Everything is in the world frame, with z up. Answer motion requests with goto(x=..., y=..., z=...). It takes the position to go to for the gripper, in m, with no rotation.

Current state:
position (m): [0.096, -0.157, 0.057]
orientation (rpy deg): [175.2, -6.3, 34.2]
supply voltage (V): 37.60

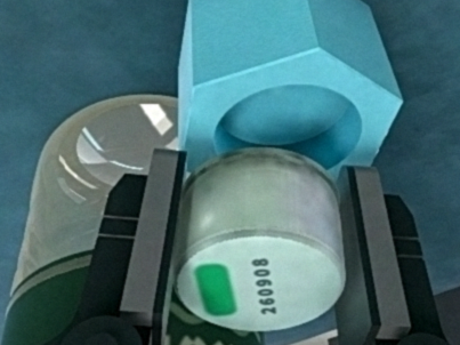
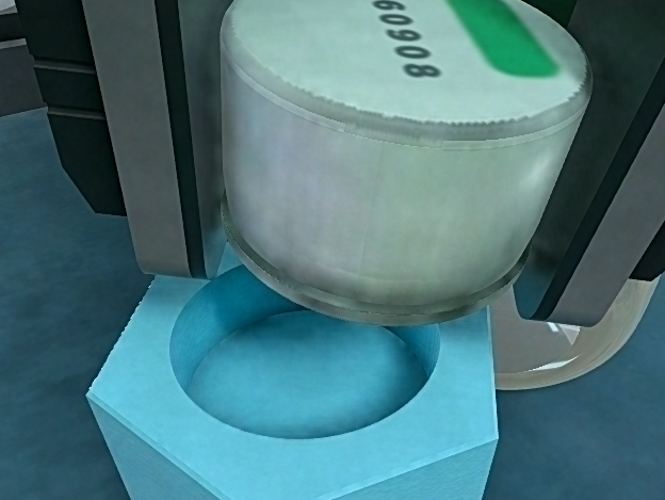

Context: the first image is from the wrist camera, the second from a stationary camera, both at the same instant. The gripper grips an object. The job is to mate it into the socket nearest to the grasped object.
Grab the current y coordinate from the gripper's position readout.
-0.157 m
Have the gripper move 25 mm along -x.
goto(x=0.071, y=-0.157, z=0.057)
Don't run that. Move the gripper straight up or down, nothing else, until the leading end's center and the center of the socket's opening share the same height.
goto(x=0.096, y=-0.157, z=0.038)
